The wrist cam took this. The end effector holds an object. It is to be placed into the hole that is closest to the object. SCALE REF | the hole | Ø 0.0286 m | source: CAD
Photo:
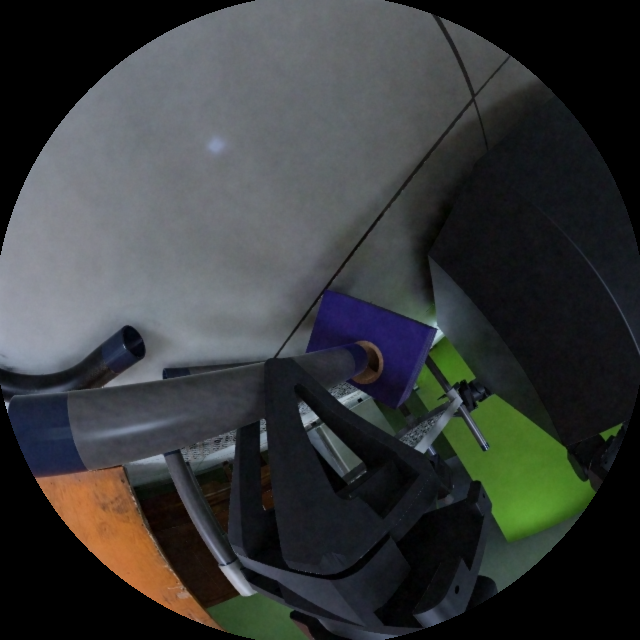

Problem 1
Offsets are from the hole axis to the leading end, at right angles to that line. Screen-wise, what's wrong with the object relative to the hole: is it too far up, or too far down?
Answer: It's too far up on the screen.

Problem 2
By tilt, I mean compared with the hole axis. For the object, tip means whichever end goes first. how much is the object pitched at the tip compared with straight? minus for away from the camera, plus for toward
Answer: -2°

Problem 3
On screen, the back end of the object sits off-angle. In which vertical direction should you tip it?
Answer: Up

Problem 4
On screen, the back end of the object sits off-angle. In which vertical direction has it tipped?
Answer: Down

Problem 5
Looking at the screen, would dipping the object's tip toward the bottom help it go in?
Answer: Yes
